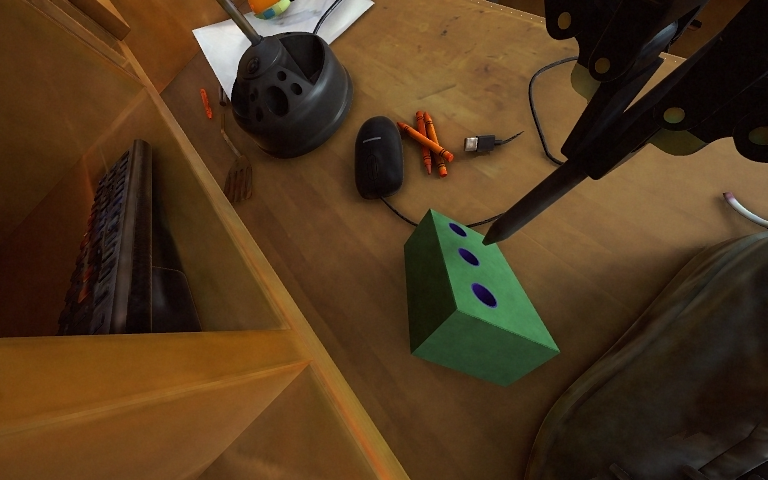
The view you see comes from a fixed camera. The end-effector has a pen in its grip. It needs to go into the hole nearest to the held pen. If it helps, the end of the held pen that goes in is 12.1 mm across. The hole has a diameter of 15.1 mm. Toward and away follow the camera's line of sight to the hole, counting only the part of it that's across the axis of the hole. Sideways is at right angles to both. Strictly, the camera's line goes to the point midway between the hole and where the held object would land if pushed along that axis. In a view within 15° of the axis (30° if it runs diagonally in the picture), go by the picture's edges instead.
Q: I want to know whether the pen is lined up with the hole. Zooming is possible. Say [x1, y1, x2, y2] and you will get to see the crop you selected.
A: [420, 160, 560, 300]
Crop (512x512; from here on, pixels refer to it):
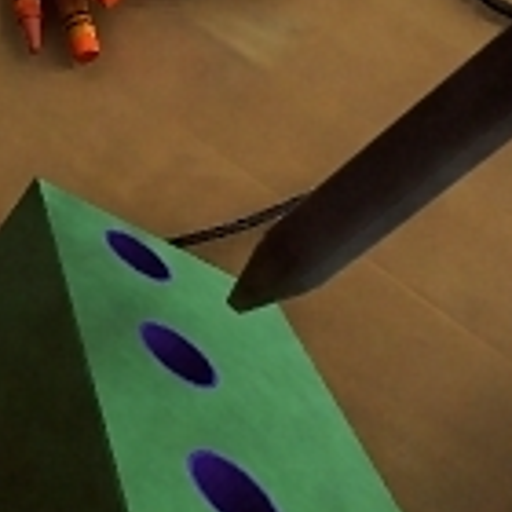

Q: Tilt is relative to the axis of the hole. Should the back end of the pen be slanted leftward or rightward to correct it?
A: It should be slanted leftward.

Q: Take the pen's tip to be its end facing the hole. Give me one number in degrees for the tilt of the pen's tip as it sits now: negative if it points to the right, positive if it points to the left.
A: +8°

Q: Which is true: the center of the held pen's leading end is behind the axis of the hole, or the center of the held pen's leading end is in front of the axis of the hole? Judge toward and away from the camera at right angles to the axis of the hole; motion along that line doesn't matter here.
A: in front

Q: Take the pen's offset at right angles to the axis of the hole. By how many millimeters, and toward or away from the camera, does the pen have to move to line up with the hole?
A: 9.3 mm away from the camera.

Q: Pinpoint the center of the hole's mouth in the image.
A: (178, 354)

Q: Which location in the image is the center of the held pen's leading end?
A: (231, 308)

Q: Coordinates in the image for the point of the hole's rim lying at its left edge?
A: (145, 327)

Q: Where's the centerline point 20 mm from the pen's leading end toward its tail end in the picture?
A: (332, 226)

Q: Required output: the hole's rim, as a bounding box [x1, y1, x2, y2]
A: [143, 325, 213, 385]

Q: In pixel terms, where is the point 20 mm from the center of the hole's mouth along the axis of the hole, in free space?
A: (252, 272)

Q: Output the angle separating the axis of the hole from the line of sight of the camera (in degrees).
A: 68

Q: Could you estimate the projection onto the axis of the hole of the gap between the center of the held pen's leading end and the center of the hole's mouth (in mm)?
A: 15.9

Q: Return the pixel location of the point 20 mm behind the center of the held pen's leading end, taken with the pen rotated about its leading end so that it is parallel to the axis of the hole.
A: (317, 214)

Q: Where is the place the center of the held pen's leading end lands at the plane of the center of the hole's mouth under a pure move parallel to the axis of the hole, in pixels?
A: (171, 374)

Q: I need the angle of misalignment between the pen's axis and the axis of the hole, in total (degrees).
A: 8
